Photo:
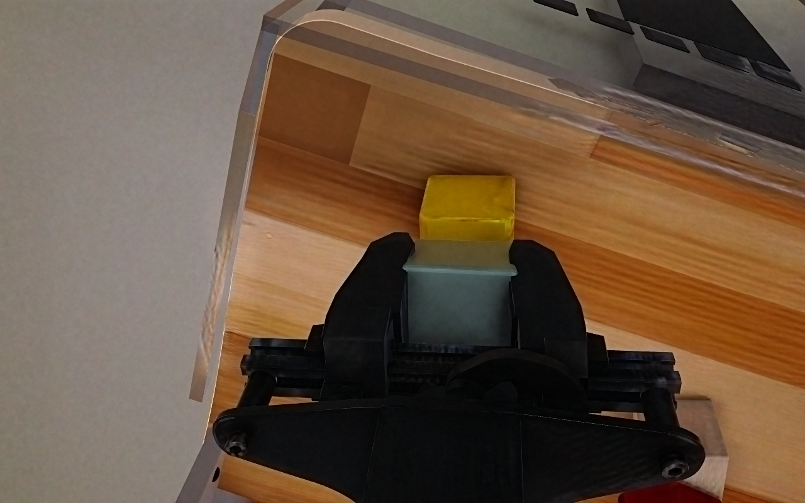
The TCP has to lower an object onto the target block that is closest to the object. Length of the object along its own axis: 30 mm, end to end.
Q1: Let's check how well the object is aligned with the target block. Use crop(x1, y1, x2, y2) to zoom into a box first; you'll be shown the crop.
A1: crop(340, 170, 570, 400)
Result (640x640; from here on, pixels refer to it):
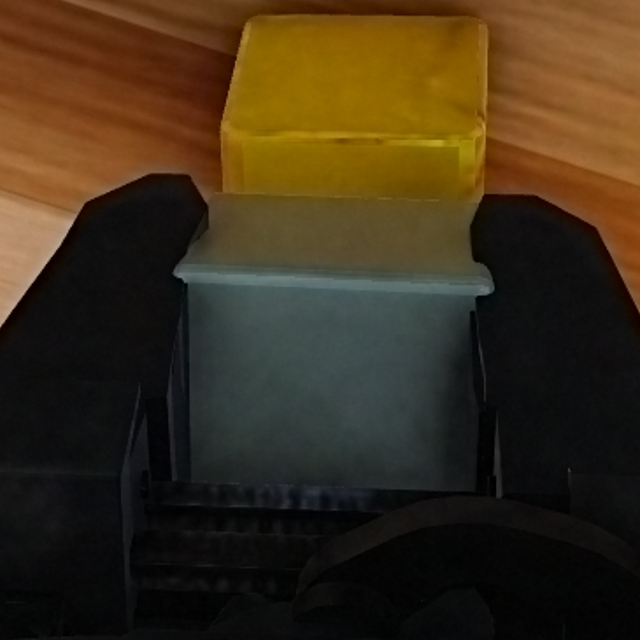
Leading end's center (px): [344, 327]
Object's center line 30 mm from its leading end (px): [325, 426]
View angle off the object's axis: 18°
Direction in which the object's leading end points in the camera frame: [0.14, -0.26, 0.96]
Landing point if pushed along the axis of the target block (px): [353, 249]
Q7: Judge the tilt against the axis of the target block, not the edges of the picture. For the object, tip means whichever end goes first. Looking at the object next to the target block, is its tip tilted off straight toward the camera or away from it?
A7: Its tip is tilted off away from the camera.
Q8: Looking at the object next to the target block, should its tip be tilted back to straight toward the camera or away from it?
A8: Its tip should be tilted back toward the camera.
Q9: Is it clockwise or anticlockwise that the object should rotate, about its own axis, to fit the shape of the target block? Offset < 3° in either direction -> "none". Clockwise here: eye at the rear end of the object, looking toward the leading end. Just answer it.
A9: none
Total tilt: 18°
